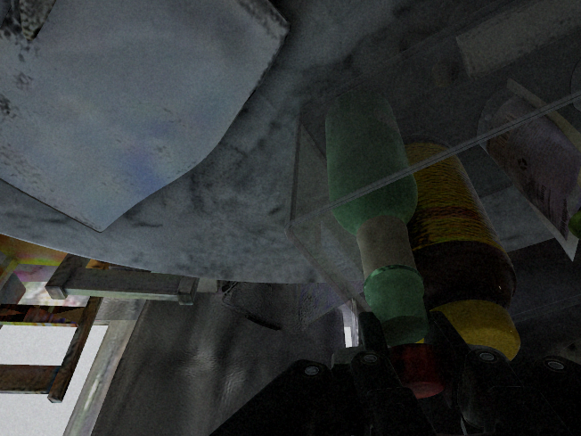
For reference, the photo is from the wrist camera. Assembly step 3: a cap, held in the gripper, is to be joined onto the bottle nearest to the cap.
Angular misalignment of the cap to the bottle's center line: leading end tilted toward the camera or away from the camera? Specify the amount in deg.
Toward, 9 degrees
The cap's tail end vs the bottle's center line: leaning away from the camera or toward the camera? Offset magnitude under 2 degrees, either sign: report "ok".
Away
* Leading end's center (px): (407, 355)
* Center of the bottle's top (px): (402, 331)
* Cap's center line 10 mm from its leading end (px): (412, 381)
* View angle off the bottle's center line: 58 degrees
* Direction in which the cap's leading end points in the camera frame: [-0.04, -0.79, 0.61]
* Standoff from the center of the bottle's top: 10.4 mm
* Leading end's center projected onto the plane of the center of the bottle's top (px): (402, 331)
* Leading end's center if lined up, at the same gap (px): (407, 355)
